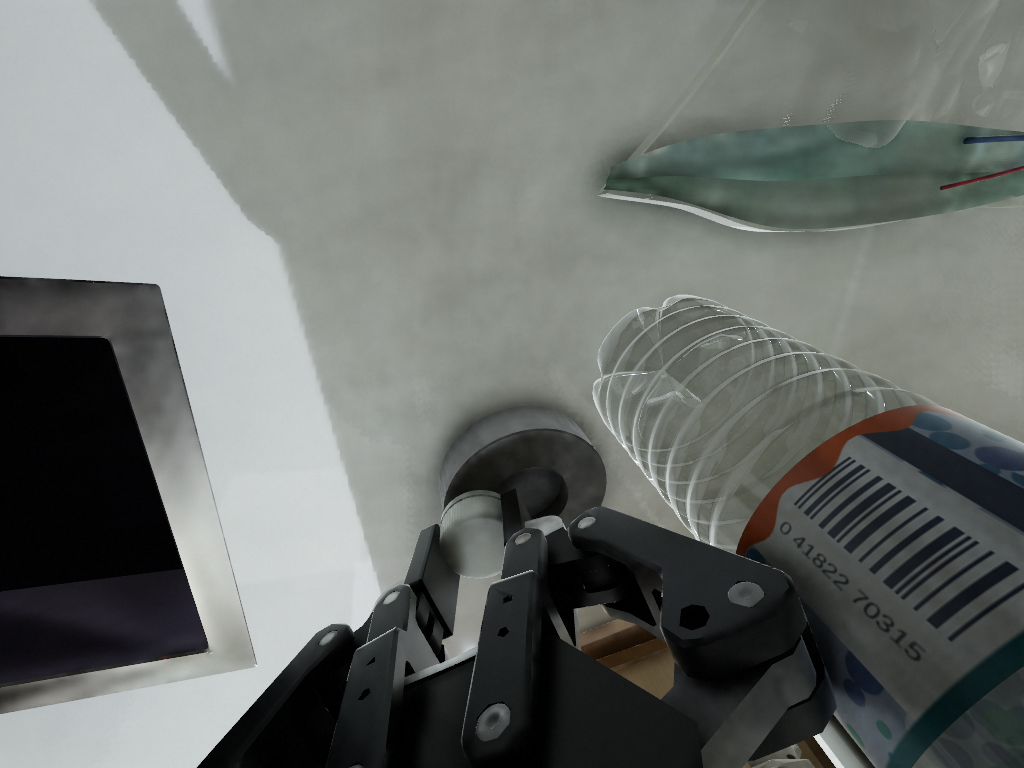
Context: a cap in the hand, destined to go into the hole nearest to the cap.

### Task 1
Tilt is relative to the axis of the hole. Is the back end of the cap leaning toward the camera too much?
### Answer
Yes
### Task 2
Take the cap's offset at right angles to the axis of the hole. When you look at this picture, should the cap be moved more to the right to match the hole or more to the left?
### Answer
right
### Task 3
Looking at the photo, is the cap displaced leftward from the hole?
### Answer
Yes
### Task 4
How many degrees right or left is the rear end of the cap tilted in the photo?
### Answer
7° left.
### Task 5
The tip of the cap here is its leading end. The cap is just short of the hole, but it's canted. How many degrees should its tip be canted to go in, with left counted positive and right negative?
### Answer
+7°
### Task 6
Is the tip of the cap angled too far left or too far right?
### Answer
Too far right
